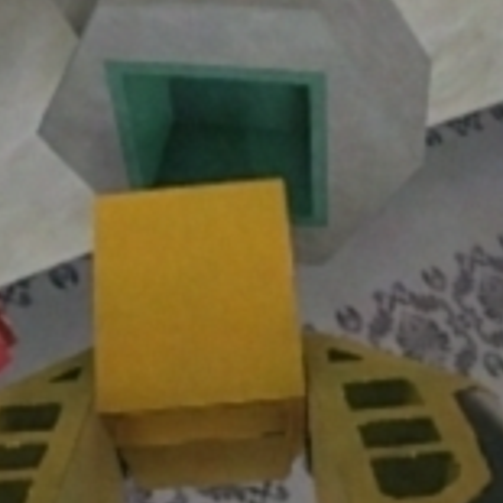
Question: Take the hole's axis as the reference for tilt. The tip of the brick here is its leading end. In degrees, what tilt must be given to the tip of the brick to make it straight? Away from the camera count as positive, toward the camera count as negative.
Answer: +8.7°
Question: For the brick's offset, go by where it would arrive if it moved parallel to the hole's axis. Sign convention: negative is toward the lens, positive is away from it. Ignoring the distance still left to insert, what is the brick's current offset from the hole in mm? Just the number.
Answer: -2
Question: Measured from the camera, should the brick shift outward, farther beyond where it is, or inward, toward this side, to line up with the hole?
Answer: Outward
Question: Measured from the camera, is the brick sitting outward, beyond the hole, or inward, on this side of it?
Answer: Inward
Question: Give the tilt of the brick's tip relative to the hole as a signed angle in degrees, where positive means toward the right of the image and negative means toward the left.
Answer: -16.8°
